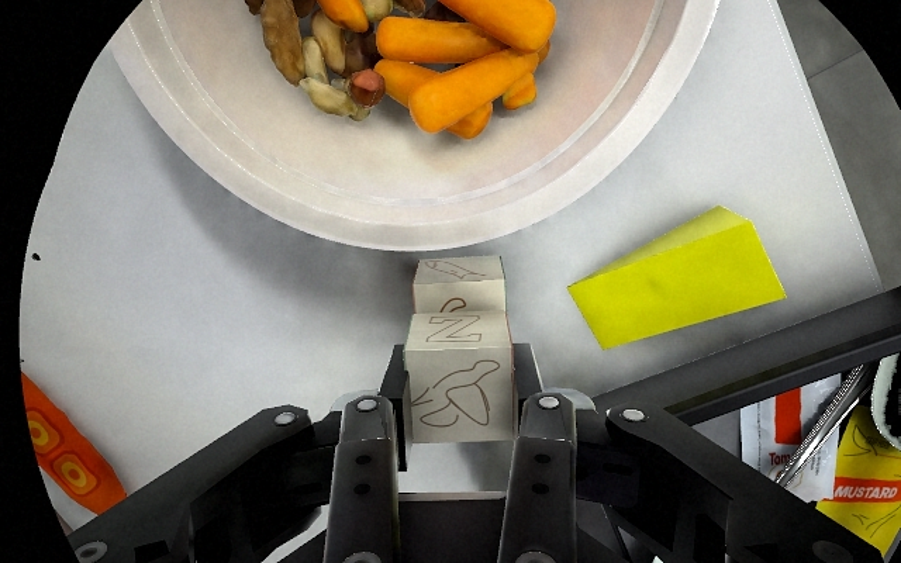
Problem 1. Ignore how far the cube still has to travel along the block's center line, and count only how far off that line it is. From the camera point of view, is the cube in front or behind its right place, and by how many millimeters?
Behind, 9.2 mm

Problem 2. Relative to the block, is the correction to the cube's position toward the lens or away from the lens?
Toward the lens

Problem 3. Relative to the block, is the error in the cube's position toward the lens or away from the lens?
Away from the lens
